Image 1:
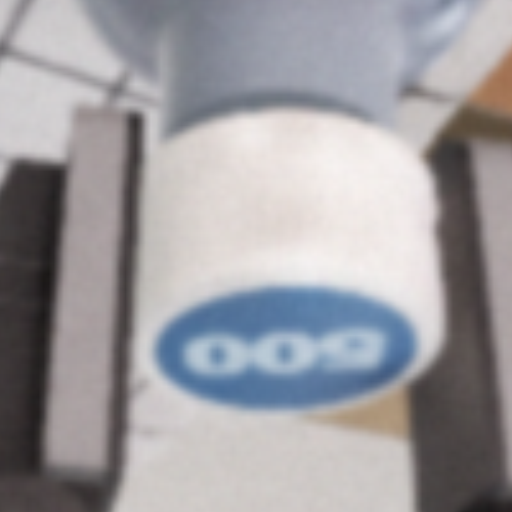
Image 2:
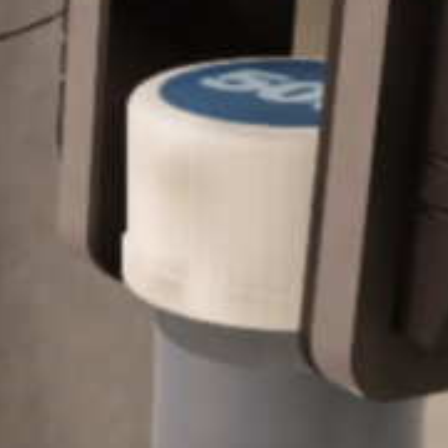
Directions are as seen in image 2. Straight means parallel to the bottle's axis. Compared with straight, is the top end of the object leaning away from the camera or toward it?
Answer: Away

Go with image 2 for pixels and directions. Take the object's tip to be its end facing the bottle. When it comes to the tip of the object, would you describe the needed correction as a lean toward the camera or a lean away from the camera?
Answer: Away

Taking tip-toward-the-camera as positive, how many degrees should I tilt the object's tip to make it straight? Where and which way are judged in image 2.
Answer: -5 degrees
